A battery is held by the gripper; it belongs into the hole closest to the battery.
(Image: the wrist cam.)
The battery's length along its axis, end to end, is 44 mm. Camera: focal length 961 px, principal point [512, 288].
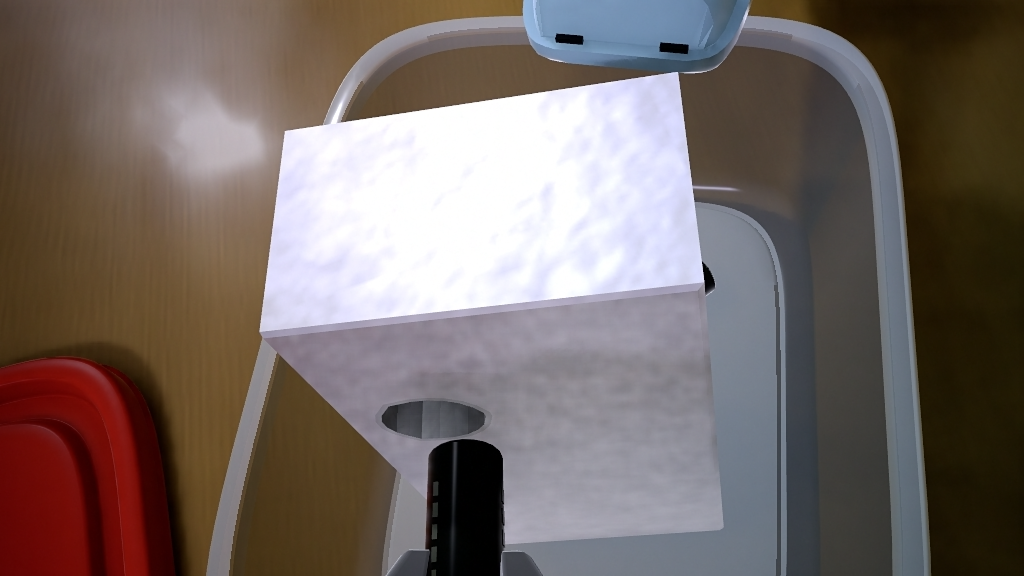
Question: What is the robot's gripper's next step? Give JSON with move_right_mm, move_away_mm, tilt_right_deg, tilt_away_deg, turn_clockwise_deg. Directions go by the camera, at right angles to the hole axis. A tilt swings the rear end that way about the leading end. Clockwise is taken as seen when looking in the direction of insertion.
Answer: {"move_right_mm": -4.8, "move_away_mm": 4.6, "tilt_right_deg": 0, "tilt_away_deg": 10, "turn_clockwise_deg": 0}
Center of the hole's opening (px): [432, 420]
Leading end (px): [465, 447]
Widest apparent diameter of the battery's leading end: 72 px
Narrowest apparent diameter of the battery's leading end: 36 px
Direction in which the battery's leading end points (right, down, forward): [-0.02, -0.77, 0.63]
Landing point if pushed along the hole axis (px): [465, 408]
